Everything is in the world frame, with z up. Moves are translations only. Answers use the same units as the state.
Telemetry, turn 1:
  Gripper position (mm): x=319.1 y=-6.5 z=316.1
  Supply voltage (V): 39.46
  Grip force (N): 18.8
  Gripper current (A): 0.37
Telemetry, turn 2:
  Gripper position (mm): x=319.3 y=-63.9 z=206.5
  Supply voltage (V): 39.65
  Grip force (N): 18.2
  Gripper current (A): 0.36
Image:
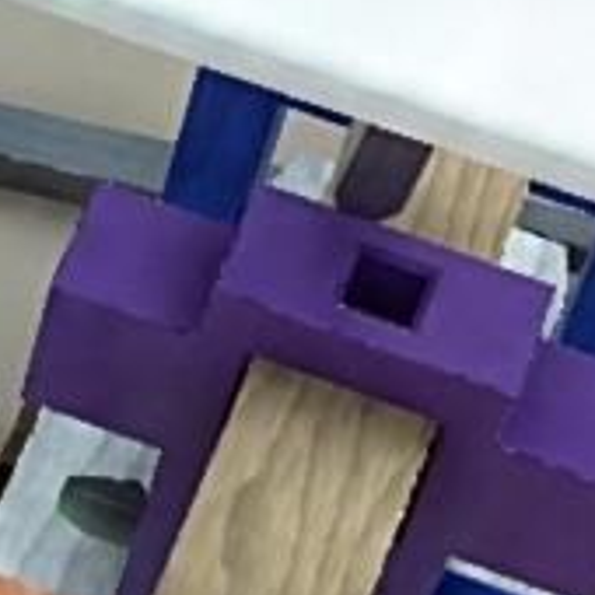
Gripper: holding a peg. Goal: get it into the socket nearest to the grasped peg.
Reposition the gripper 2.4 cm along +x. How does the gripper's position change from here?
x=24.0 y=0.0 z=0.0

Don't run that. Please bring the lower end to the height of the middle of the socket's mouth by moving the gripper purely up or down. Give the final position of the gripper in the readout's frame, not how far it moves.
x=319.3 y=-63.9 z=202.9
